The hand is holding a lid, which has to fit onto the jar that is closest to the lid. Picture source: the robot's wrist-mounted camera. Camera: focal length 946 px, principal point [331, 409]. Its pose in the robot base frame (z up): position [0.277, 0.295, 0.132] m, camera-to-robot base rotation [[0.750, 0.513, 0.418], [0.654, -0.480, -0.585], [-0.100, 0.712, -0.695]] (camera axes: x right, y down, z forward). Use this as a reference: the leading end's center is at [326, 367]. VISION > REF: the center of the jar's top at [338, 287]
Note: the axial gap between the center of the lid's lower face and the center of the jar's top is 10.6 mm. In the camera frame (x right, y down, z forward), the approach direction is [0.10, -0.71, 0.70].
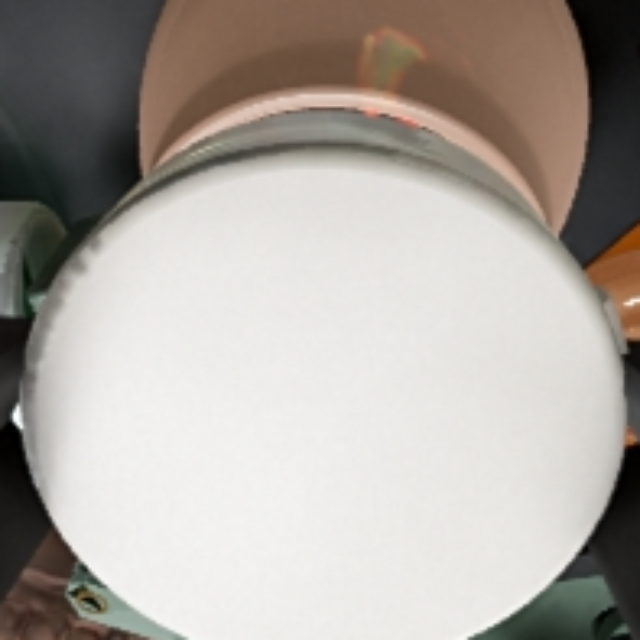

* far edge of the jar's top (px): [316, 430]
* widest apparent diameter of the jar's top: 426 px
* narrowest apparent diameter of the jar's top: 338 px
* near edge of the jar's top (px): [368, 88]
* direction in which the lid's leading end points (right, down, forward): [0.02, -0.50, 0.86]
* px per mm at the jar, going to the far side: 6.7
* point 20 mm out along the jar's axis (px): [320, 408]
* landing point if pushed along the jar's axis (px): [335, 307]
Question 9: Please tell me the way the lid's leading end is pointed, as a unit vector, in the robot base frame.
[0.12, -0.25, -0.96]
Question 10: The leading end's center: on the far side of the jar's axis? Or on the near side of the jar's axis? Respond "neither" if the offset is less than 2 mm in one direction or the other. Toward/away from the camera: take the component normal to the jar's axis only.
far side
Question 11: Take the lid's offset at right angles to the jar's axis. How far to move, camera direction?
3.1 mm toward the camera.
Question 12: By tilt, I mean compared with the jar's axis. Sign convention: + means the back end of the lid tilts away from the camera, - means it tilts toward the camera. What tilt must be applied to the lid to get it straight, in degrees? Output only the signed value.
+16.0
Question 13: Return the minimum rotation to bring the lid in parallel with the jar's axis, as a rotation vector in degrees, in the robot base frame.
[15, 7, 0]
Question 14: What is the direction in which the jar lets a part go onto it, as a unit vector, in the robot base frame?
[0.00, 0.00, -1.00]
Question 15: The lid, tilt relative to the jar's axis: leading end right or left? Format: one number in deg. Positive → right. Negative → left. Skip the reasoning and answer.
-2.6
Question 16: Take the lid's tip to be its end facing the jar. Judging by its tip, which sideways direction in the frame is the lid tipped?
Left
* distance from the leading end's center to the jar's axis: 3.1 mm
